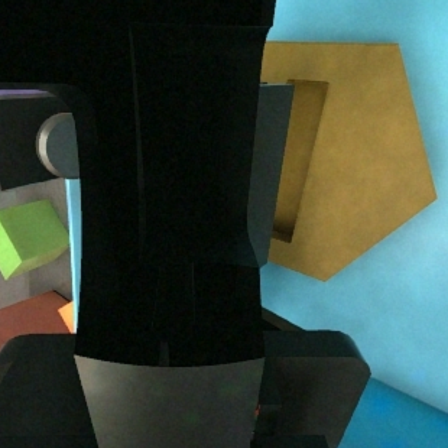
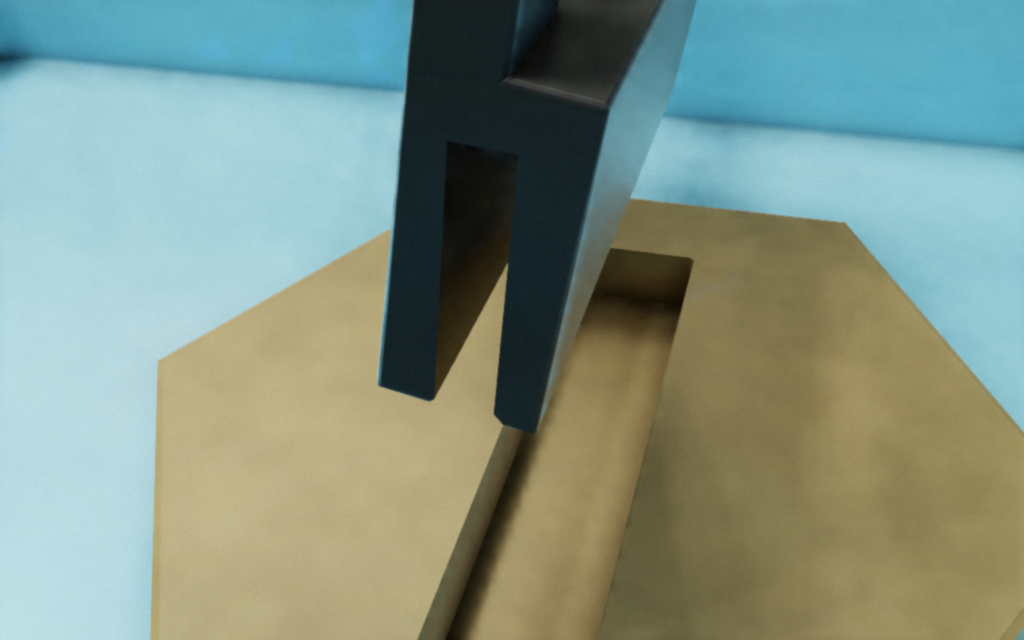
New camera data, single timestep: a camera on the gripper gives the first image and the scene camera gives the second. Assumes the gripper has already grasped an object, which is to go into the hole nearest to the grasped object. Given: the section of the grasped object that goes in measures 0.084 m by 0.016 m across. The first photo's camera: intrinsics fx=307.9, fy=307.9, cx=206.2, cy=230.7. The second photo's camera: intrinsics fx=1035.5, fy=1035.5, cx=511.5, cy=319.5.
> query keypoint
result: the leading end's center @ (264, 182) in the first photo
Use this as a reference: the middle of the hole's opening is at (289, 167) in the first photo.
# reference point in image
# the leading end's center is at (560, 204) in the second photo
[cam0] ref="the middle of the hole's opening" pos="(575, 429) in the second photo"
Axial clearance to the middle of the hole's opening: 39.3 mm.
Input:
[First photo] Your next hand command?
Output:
Tilt the object's rear end 12.4° nearer to the camera, pivoting on its leading end. Move the object 2.2 mm toward the top of the picture. Then push it straight in.
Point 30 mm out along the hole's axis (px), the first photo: (269, 175)
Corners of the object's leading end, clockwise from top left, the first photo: (261, 81), (295, 84), (267, 263), (243, 251)
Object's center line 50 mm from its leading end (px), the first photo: (187, 214)
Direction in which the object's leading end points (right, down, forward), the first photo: [0.69, -0.33, 0.65]
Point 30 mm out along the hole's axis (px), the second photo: (570, 272)
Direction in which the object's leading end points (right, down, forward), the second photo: [-0.15, 0.78, 0.61]
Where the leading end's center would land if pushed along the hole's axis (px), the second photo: (567, 420)
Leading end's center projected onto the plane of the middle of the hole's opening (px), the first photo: (291, 170)

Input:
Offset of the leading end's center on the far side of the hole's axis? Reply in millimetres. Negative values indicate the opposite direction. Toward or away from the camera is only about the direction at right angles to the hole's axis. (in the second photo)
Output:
2.0

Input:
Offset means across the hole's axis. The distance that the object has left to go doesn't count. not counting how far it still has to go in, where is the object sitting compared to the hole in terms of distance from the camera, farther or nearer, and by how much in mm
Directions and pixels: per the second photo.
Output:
farther, 2.0 mm
